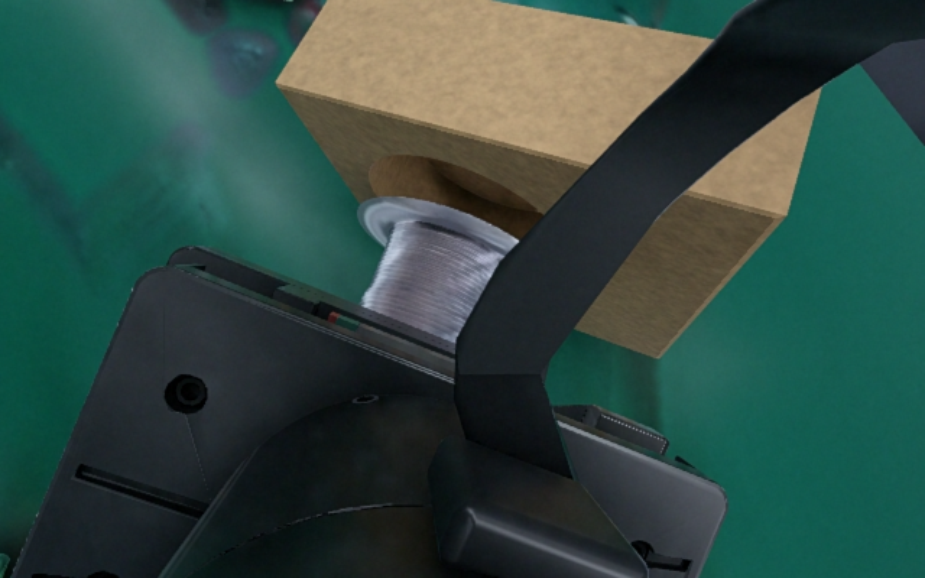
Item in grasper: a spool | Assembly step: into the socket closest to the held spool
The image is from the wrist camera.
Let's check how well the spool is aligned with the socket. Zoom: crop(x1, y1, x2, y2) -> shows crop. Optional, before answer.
crop(370, 60, 760, 450)
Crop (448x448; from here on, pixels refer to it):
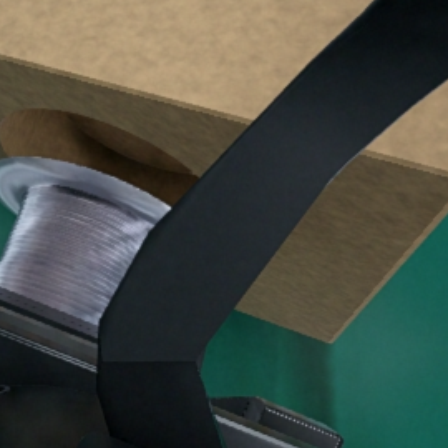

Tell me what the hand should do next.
Swing the spool's rear end 3° to the left, pivoting on its leading end. Shift the spool 10.5 mm toward the viewer. Then push it straight in.

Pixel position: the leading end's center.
(93, 216)

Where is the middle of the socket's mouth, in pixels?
(108, 184)

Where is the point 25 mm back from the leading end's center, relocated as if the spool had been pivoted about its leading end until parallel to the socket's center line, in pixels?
(57, 293)

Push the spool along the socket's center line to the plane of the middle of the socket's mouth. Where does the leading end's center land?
(102, 196)

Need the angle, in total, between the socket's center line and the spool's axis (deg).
4°
